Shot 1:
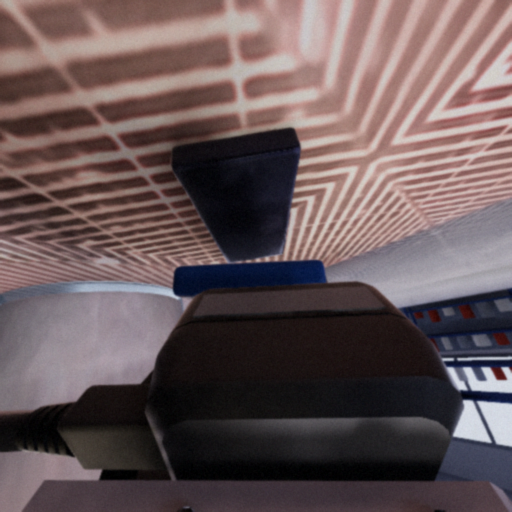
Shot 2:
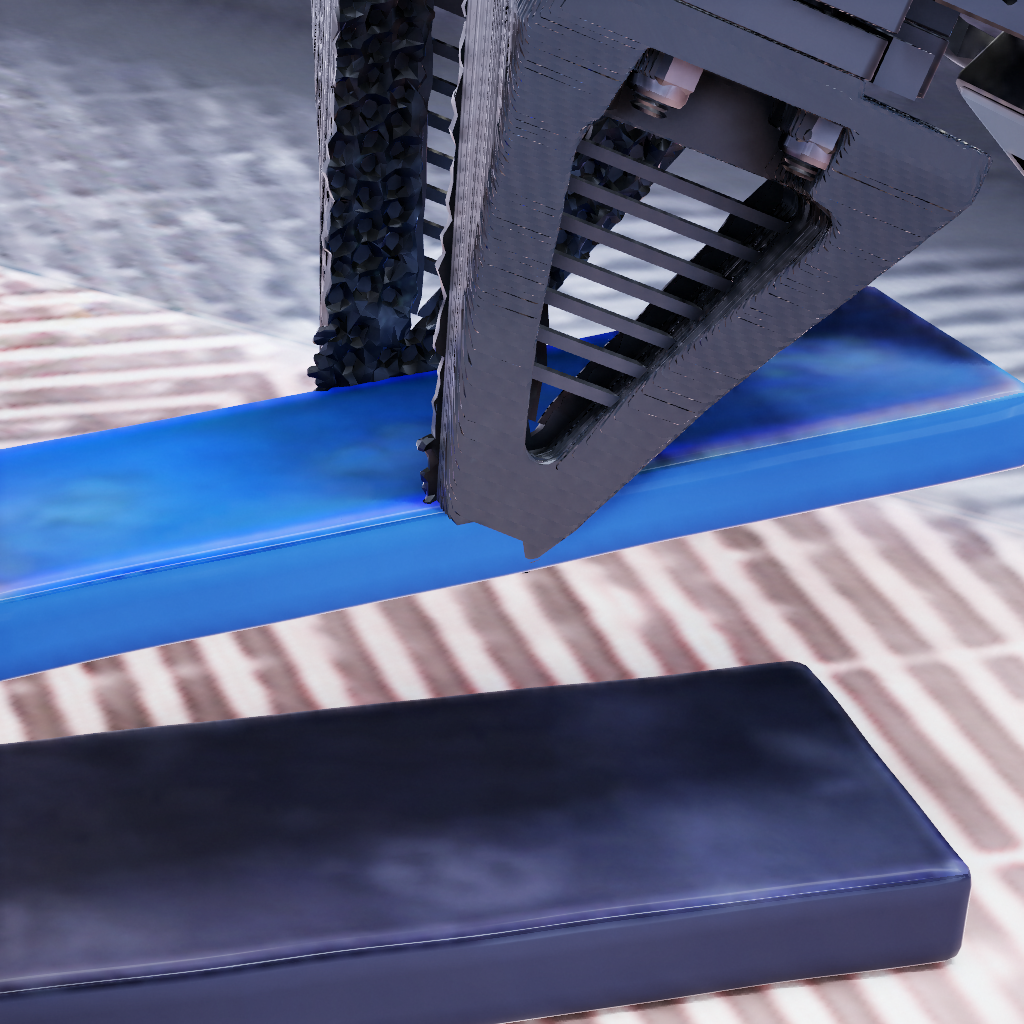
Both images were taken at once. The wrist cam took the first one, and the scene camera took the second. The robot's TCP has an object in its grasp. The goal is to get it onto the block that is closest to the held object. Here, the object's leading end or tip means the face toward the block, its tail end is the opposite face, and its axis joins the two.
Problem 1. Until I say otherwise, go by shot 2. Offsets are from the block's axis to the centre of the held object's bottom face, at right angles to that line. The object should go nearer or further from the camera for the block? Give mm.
Nearer, 1.9 mm.
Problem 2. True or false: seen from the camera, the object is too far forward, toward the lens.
False
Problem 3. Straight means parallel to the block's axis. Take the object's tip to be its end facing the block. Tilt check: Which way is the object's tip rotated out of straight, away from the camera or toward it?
The tip is rotated 4° toward the camera.
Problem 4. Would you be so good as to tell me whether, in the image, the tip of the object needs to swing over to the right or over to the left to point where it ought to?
It needs to swing 9° over to the left.
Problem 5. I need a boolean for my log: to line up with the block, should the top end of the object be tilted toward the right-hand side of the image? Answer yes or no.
yes
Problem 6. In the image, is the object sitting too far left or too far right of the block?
Right
